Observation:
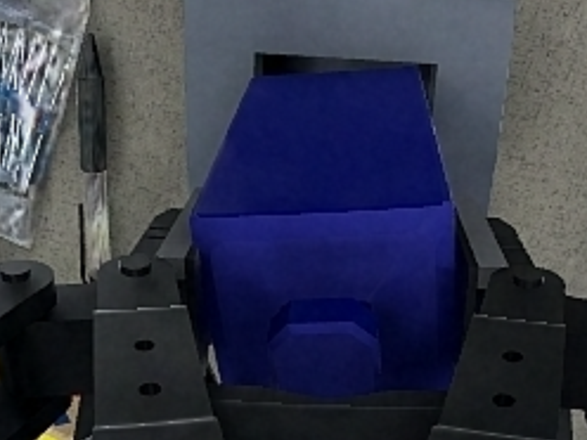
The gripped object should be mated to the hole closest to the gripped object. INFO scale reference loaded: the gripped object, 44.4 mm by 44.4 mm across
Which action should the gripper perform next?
Roll the gripped object 7° clockwise, as seen from its back end. Then slide it straight in.
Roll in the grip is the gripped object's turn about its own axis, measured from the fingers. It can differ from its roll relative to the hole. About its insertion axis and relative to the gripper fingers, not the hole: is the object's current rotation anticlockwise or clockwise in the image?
anticlockwise
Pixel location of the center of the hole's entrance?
[341, 141]
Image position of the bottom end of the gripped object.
[340, 148]
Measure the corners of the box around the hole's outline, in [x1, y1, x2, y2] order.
[252, 51, 438, 223]
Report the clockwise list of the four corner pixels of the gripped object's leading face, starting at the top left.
[249, 75], [418, 65], [424, 215], [268, 223]
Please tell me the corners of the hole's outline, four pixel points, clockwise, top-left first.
[253, 51], [438, 62], [421, 223], [252, 212]
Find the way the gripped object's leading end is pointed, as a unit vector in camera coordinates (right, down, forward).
[0.01, -0.26, 0.96]
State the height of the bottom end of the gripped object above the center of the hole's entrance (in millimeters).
6 mm
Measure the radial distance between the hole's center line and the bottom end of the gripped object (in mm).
1 mm
